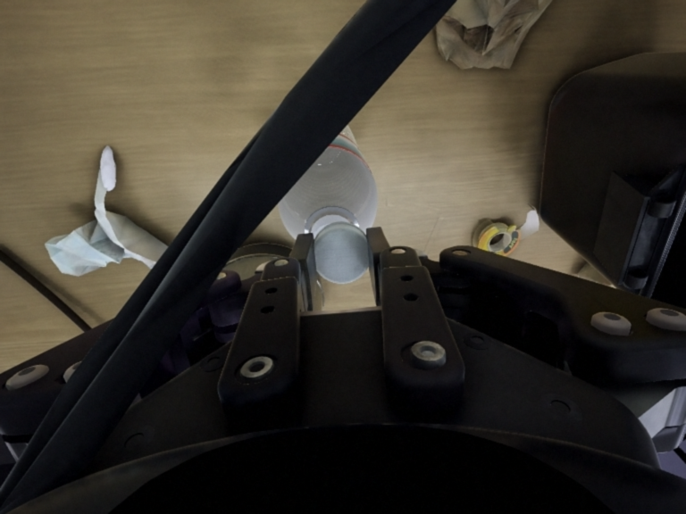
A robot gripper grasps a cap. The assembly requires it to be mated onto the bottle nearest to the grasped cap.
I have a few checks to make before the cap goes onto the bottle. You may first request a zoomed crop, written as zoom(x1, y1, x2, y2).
zoom(280, 190, 400, 310)
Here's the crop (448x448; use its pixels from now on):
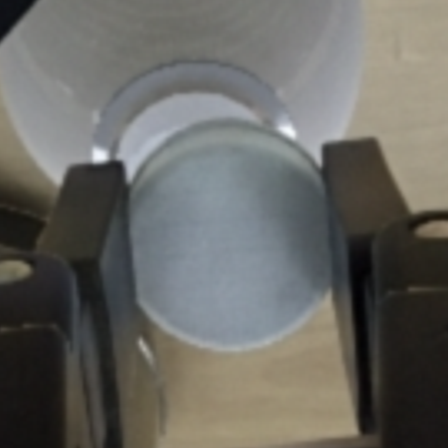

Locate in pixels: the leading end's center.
(229,222)

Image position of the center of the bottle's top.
(200,197)

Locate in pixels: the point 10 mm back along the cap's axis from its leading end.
(230,248)

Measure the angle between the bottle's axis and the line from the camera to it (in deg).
32

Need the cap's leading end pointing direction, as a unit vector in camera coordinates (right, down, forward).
[-0.02, -0.34, 0.94]

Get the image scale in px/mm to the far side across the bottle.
6.4

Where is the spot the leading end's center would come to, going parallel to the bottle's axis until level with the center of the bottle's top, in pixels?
(225,201)

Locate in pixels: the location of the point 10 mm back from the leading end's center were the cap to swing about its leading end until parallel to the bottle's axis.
(236,266)

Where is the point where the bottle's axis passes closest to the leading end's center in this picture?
(202,219)

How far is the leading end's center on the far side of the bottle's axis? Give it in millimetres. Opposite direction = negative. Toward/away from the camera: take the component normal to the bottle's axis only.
1.2

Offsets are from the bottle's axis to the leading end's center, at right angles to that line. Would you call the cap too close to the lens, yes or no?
No

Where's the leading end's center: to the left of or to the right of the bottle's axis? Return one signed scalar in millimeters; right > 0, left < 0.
3.4

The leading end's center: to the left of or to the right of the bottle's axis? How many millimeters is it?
3.4 mm right

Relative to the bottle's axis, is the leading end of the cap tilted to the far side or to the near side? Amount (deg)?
15° to the far side
